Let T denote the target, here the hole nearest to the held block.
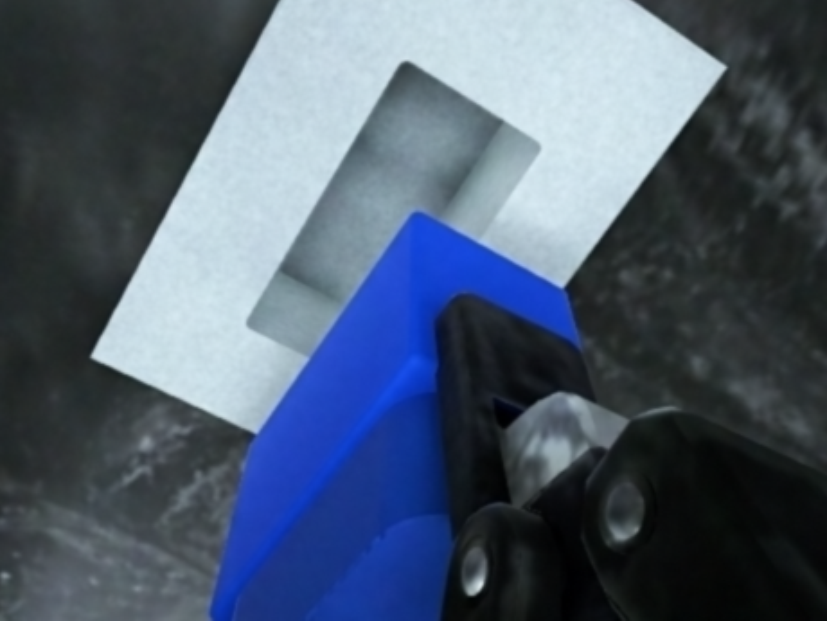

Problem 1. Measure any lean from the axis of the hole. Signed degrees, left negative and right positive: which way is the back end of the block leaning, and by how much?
-5°
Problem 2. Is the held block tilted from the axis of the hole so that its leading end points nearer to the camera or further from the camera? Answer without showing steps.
Nearer
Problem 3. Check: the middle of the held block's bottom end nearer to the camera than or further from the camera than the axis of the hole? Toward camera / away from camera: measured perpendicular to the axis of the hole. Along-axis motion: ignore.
Further
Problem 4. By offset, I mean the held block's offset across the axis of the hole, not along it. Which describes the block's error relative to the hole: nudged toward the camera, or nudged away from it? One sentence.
It's nudged away from the camera.
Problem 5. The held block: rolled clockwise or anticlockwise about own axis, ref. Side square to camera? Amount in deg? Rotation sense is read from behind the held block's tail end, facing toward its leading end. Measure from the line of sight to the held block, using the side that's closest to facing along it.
Clockwise, 29°
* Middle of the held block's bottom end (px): (397, 375)
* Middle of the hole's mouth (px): (388, 238)
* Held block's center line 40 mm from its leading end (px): (391, 554)
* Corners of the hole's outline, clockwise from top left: (403, 57), (544, 145), (375, 391), (243, 325)
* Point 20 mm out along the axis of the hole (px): (392, 278)
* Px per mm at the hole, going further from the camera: 4.6
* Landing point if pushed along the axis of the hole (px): (391, 316)
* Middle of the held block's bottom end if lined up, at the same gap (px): (393, 288)
